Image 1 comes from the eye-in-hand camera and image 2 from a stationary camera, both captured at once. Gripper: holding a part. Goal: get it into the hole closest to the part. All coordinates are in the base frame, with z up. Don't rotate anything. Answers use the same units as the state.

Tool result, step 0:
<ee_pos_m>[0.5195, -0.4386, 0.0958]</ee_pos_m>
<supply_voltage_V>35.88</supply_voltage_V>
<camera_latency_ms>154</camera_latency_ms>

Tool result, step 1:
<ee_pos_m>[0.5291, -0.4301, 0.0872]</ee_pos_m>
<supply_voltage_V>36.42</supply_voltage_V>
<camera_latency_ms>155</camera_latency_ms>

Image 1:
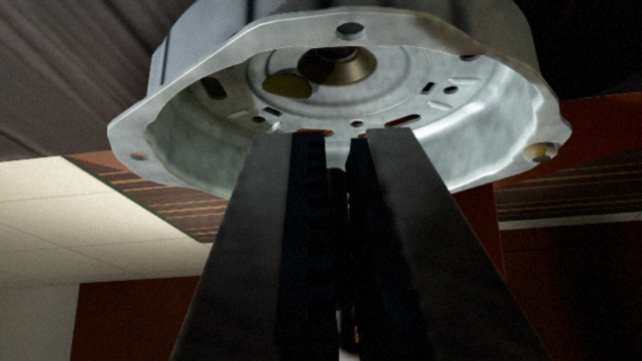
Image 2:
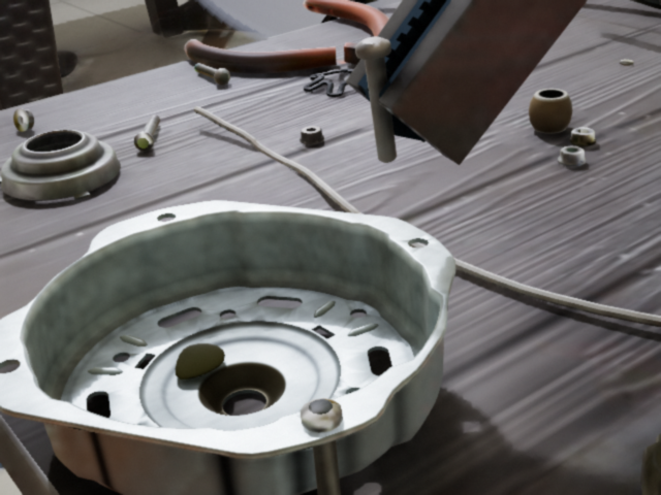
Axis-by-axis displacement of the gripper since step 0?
[0.0096, 0.0085, -0.0086]
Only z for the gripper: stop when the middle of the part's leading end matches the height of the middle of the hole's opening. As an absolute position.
[0.5291, -0.4301, 0.0664]
